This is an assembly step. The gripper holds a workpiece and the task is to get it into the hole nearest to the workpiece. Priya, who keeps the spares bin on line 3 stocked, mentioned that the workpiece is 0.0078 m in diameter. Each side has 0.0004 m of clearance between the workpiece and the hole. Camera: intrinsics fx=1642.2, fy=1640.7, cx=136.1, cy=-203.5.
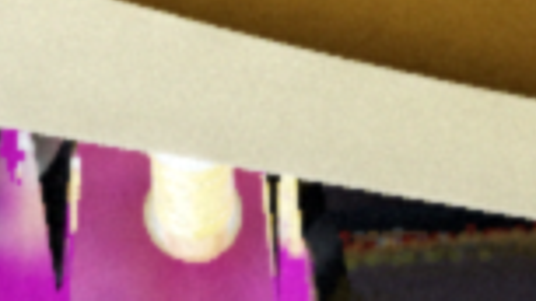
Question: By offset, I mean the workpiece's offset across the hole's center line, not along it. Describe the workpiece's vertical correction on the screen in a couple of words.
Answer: Move it up

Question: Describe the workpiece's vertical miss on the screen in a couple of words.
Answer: Too far down

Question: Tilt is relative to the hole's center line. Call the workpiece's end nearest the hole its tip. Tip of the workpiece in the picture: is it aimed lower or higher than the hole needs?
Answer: lower

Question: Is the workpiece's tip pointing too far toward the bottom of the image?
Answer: Yes
